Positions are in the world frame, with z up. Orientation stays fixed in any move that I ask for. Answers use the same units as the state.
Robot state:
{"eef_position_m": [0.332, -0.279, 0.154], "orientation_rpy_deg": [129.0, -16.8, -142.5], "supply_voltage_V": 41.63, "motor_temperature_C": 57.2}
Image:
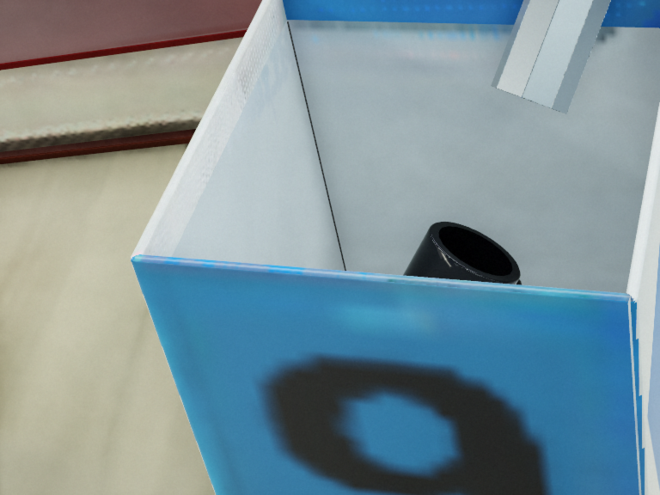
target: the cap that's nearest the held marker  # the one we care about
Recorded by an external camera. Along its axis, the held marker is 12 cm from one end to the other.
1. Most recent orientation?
[129.0, -16.8, -142.5]

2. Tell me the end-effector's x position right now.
0.332

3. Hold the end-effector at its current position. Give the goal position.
[0.332, -0.279, 0.154]
